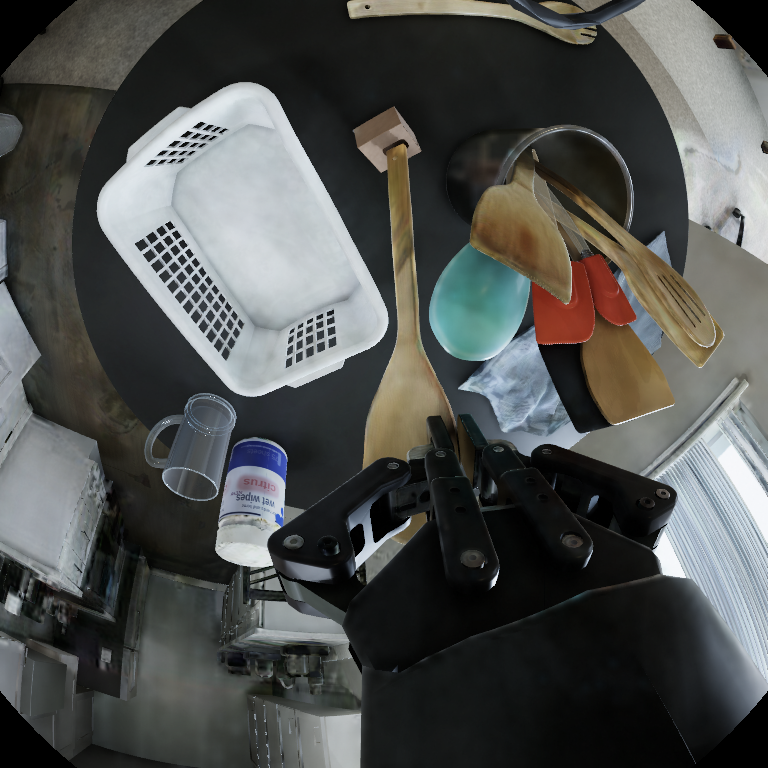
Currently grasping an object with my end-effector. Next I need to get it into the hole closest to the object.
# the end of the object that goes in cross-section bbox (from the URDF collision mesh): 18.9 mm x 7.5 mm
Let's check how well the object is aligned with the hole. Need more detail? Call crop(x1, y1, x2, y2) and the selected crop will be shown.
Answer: crop(350, 100, 450, 200)
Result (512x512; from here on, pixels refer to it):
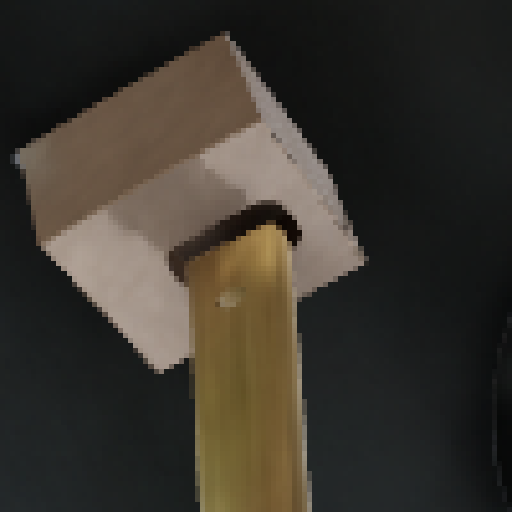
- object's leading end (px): (237, 250)
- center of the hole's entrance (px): (233, 247)
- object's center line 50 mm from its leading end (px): (248, 415)
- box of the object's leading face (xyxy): [186, 220, 287, 280]
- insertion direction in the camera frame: [-0.15, -0.95, 0.28]
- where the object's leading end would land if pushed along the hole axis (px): (235, 245)
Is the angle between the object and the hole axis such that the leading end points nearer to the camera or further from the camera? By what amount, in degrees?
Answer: further, 3°
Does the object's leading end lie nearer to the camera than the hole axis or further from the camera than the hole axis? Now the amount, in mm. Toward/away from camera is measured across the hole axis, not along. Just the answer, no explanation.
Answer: nearer, 0.5 mm
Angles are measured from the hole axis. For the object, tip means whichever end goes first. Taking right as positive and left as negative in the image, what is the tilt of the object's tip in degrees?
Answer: 8°
